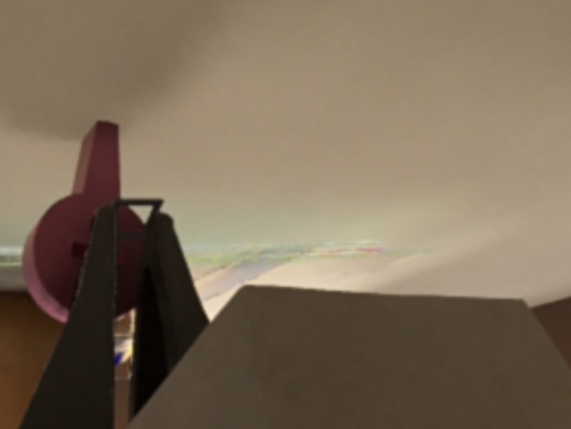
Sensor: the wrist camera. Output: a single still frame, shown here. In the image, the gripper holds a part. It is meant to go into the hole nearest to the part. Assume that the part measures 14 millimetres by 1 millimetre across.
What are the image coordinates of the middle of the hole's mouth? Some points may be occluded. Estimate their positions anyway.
(98, 253)

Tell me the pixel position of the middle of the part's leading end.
(124, 237)

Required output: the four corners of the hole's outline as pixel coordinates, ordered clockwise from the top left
(72, 241), (123, 251), (122, 265), (71, 255)

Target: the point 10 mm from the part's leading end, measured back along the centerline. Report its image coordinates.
(131, 218)

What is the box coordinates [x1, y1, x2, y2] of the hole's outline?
[71, 241, 123, 265]

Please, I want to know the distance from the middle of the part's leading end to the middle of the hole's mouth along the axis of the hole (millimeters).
11.1

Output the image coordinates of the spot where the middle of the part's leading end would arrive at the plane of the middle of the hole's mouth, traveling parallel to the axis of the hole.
(110, 247)

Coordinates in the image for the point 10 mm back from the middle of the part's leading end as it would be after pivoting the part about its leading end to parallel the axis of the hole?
(138, 227)

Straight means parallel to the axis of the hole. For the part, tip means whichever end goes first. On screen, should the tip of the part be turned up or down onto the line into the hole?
up

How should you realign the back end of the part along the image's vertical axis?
Tilt it down

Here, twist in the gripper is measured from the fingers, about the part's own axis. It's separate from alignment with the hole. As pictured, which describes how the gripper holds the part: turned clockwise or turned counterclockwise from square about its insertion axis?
It's held turned counterclockwise from square.

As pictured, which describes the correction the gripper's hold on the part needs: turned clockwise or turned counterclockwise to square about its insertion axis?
It needs to be turned clockwise.

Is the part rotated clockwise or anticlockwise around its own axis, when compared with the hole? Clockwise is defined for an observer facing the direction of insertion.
Anticlockwise

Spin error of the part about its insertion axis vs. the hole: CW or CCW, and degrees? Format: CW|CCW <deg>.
CCW 8

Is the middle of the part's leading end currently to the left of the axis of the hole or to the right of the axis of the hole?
Right

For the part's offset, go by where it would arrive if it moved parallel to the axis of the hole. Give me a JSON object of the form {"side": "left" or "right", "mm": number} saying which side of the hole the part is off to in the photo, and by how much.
{"side": "right", "mm": 4.1}

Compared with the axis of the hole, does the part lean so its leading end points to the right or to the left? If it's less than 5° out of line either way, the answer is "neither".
Right

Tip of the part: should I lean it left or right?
Left.

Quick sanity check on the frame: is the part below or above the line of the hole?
Above

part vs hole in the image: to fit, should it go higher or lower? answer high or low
low
